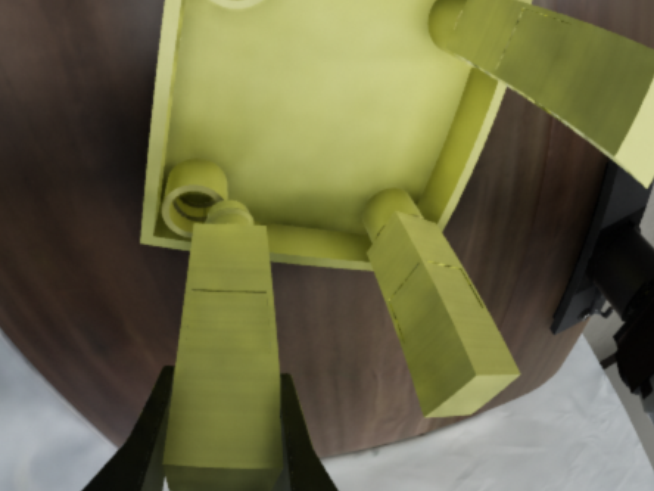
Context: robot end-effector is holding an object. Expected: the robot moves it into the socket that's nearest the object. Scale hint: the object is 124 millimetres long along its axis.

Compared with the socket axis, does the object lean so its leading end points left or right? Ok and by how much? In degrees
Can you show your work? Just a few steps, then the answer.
Leading end at (228, 216)
50 mm back along its center line: (227, 293)
If it were straight, that would be at (229, 293)
The difference has a component of 2.2 px left
At about 2.6 px/mm, that's 2.2 / 2.6 = 0.8 mm
Its back end leans asin(0.8 / 50) = 1° that way, so its leading end points right
Final answer: Right, 1°

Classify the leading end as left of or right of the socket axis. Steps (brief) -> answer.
Leading end at (228, 216), socket at (194, 212)
Gap along the axis ≈ 0.7 mm
Pushed straight in, it lands at (228, 215)
Its miss has a component of 34.2 px right
Scale that way ≈ 2.08 px/mm
Offset = 34.2 / 2.08 = 16.4 mm
Final answer: Right
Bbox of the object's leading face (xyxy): [207, 199, 249, 233]
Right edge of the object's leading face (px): (250, 217)
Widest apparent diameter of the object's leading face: 43 px
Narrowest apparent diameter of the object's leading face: 34 px
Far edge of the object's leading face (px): (227, 233)
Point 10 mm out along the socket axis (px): (193, 225)
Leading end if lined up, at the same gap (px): (194, 213)
